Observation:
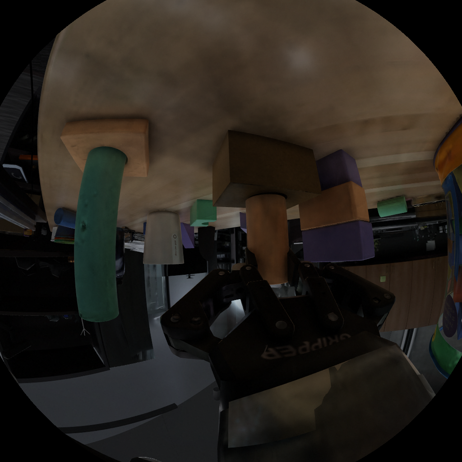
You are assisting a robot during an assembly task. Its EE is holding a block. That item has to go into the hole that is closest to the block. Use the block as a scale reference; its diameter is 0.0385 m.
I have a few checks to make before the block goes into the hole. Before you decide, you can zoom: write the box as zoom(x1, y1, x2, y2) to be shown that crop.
zoom(190, 180, 340, 330)
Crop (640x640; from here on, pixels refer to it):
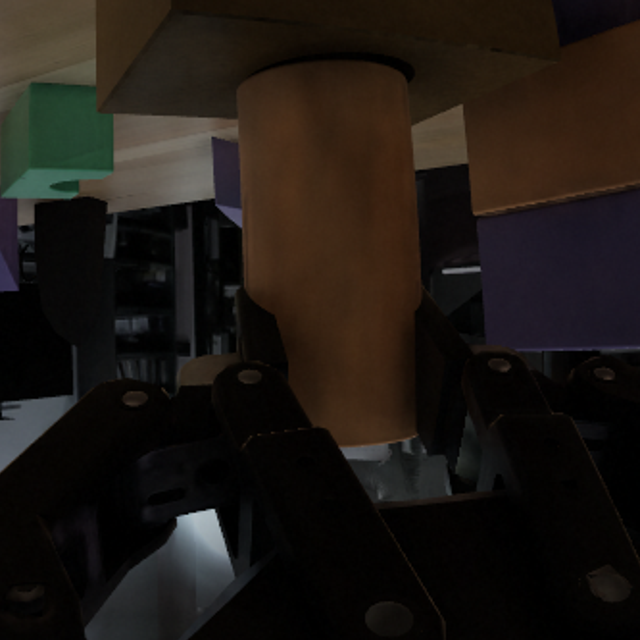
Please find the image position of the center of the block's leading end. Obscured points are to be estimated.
(321, 86)
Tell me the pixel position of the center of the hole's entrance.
(329, 81)
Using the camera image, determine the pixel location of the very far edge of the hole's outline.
(330, 104)
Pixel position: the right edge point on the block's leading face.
(407, 81)
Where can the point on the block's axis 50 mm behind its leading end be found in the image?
(333, 314)
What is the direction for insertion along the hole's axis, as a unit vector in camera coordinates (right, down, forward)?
[-0.04, -0.99, 0.13]
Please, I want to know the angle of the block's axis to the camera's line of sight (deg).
73°
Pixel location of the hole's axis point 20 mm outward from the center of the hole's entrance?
(336, 168)
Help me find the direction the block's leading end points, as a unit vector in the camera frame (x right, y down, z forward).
[-0.02, -0.99, 0.13]
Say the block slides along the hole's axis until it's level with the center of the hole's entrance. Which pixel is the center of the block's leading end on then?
(321, 79)
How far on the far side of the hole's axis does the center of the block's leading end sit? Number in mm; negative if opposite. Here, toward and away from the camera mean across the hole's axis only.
-2
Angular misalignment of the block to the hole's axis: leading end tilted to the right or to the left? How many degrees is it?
right, 1°
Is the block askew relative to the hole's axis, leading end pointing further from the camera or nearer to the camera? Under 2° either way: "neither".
neither
